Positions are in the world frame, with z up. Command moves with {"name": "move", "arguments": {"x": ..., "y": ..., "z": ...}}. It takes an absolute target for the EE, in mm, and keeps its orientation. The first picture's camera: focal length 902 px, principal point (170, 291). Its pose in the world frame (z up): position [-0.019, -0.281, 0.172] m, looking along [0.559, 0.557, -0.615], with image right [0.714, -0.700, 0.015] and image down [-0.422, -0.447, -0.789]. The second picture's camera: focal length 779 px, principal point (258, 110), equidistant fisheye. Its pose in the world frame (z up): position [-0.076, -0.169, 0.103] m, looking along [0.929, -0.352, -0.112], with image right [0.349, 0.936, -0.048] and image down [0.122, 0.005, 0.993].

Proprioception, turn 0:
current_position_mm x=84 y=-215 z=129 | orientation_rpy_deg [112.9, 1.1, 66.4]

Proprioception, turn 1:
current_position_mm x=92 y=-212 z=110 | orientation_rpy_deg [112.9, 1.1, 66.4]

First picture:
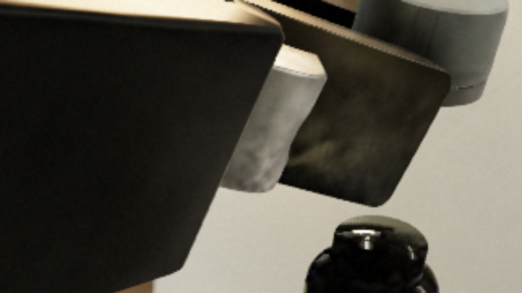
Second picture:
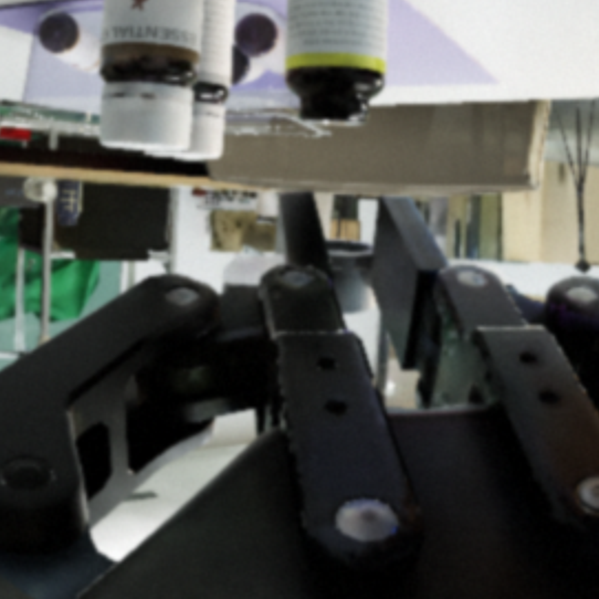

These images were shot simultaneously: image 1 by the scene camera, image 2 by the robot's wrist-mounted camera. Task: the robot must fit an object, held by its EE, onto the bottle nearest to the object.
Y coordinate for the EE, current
-212

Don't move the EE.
{"name": "move", "arguments": {"x": 92, "y": -212, "z": 110}}
